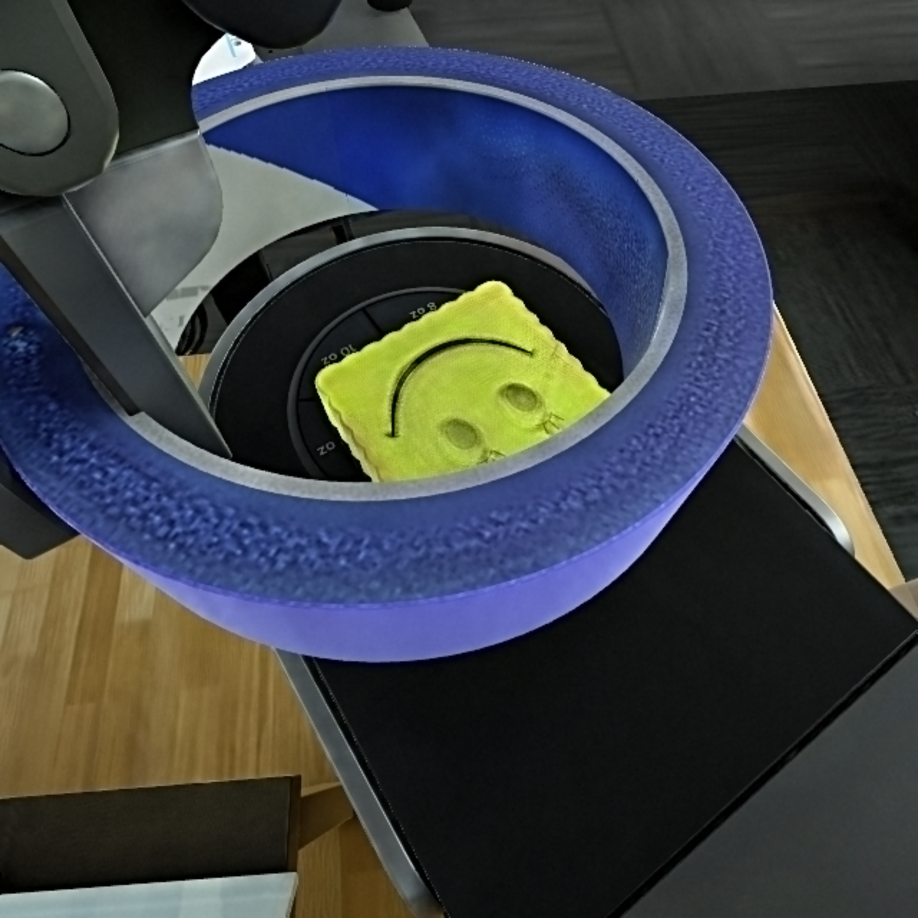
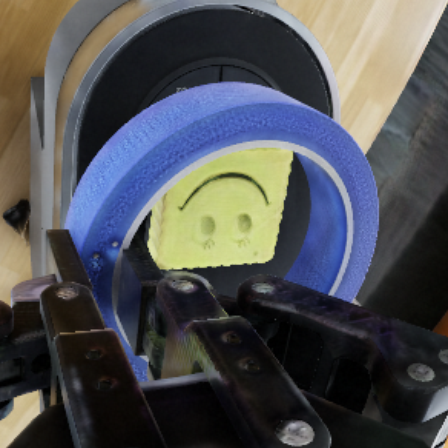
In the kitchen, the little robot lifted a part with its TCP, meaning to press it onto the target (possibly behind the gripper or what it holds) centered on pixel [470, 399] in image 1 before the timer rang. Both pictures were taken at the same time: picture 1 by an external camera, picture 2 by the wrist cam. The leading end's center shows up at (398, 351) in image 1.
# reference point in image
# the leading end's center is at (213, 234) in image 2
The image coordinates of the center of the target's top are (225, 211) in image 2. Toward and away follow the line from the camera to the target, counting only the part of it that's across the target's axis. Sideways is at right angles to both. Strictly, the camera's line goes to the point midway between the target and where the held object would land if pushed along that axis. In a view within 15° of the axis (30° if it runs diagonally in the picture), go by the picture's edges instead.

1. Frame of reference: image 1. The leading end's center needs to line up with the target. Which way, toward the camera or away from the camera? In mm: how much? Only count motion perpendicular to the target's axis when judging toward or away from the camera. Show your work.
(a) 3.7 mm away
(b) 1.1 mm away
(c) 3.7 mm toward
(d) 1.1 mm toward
Image 1: leading end at (398, 351), target at (470, 399)
Image 2: leading end at (213, 234), target at (225, 211)
Let g be the gap along the axis, d the offset away from image 1's camera, and s the offset to the right in image 1
s ≈ -12.9 mm
In image 1 it looks 7.9 mm out along the axis: 0.54 g + 0.84 d + 0.08 s = 7.9
In image 2 it looks 3.8 mm out along the axis: 0.57 g - 0.29 d + 0.77 s = 3.8
Solving: g = 22.2 mm, d = -3.7 mm
Final answer: a
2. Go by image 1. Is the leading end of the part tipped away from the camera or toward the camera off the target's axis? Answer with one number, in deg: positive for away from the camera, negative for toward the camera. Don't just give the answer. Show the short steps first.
Leading end at (398, 351)
20 mm back along its center line: (386, 258)
If it were straight, that would be at (383, 264)
The difference has a component of 6.7 px away from the camera
At about 5.19 px/mm, that's 6.7 / 5.19 = 1.3 mm
Its back end leans asin(1.3 / 20) = 4° that way, so its leading end points toward the camera
Final answer: -4
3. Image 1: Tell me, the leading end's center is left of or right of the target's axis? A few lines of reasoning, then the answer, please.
Leading end at (398, 351), target at (470, 399)
Gap along the axis ≈ 22.1 mm
Pushed straight on, it lands at (409, 417)
Its miss has a component of 61.7 px left
Scale that way ≈ 4.79 px/mm
Offset = 61.7 / 4.79 = 12.9 mm
Final answer: left
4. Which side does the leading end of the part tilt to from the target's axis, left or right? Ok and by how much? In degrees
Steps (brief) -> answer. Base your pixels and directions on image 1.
Leading end at (398, 351)
20 mm back along its center line: (386, 258)
If it were straight, that would be at (383, 264)
The difference has a component of 2.9 px right
At about 7.07 px/mm, that's 2.9 / 7.07 = 0.4 mm
Its back end leans asin(0.4 / 20) = 1° that way, so its leading end points left
Final answer: left, 1 degree
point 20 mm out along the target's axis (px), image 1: (471, 338)
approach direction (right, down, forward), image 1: [0.01, 0.45, 0.89]
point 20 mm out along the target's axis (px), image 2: (244, 237)
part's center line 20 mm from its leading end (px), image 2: (236, 263)
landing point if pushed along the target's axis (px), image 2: (194, 204)
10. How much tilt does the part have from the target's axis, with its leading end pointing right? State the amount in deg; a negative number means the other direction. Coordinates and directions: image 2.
-4
